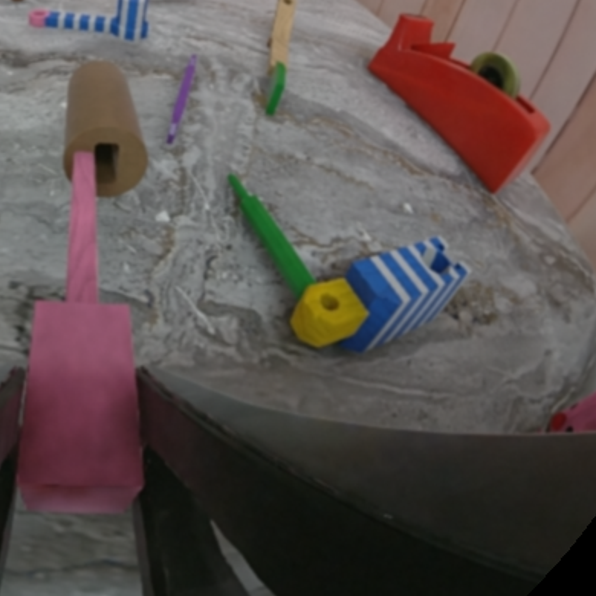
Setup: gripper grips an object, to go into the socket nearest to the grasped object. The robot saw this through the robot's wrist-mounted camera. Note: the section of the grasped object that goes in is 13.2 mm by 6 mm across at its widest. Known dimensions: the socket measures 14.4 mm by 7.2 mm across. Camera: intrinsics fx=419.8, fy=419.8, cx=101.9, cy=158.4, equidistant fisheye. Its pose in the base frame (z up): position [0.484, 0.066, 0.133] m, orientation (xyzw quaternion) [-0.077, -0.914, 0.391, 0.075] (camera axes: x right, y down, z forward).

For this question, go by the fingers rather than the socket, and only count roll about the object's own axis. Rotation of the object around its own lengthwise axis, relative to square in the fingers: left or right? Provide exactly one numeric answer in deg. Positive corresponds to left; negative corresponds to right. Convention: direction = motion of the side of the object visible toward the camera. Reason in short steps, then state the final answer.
Across its leading end, its midline runs from (73, 164) to (93, 165)
Square in the fingers, that would run from (73, 164) to (93, 165)
So it's rolled about 0°
Final answer: 0

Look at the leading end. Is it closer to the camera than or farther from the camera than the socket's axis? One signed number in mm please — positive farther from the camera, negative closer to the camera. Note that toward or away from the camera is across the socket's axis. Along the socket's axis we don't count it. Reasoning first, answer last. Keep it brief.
Leading end at (83, 165), socket at (105, 164)
Gap along the axis ≈ 0.3 mm
Pushed straight in, it lands at (83, 164)
Its miss has a component of 0.9 px closer to the camera
Scale that way ≈ 2.83 px/mm
Offset = 0.9 / 2.83 = 0.3 mm
Final answer: -0.3

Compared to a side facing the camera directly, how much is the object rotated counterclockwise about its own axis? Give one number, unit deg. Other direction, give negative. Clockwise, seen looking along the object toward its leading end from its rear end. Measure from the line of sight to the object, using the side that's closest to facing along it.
-2

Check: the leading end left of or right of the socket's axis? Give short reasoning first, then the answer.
Leading end at (83, 165), socket at (105, 164)
Gap along the axis ≈ 0.3 mm
Pushed straight in, it lands at (83, 164)
Its miss has a component of 22.4 px left
Scale that way ≈ 3.35 px/mm
Offset = 22.4 / 3.35 = 6.7 mm
Final answer: Left

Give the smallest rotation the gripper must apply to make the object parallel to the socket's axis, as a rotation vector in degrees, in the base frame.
[-1, 0, 2]

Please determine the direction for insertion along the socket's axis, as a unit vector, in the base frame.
[-0.16, -0.96, -0.20]

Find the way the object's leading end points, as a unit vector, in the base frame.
[-0.19, -0.96, -0.22]

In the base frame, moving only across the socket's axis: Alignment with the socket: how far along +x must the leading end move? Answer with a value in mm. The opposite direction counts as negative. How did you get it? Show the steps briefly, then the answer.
Move right ≈ 6.7 mm, along [-0.98, 0.14, 0.11]
Move farther from the camera ≈ 0.3 mm, along [-0.08, 0.22, -0.97]
x: 6.7 × -0.98 + 0.3 × -0.08 = -6.6 mm
Final answer: -6.6

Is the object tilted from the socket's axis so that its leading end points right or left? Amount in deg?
1° right

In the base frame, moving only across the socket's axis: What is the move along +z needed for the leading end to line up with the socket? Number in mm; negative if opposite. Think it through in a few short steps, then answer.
Move right ≈ 6.7 mm, along [-0.98, 0.14, 0.11]
Move farther from the camera ≈ 0.3 mm, along [-0.08, 0.22, -0.97]
z: 6.7 × 0.11 + 0.3 × -0.97 = 0.4 mm
Final answer: +0.4

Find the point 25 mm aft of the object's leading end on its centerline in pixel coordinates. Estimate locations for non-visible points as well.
(82, 217)

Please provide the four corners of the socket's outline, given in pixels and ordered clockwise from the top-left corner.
(94, 142), (119, 143), (116, 183), (92, 183)

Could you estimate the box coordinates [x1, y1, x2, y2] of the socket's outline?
[92, 142, 119, 183]

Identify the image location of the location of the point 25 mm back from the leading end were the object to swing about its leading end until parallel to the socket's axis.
(84, 218)
